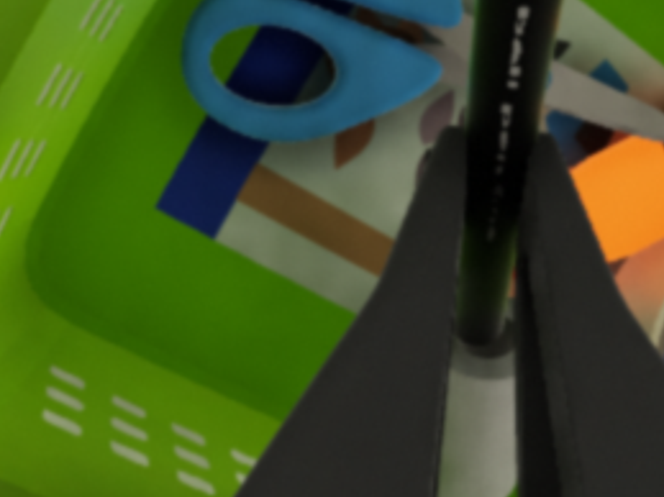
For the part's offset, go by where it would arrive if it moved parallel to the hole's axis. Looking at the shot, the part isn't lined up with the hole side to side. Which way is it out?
Left
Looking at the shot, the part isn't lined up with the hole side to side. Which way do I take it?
Right
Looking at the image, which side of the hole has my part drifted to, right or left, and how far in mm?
Left, 2.0 mm
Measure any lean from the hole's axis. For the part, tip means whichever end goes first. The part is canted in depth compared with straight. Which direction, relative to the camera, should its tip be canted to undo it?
Toward the camera
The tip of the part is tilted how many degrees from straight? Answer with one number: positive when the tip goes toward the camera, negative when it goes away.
-15°
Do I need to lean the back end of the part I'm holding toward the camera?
No.
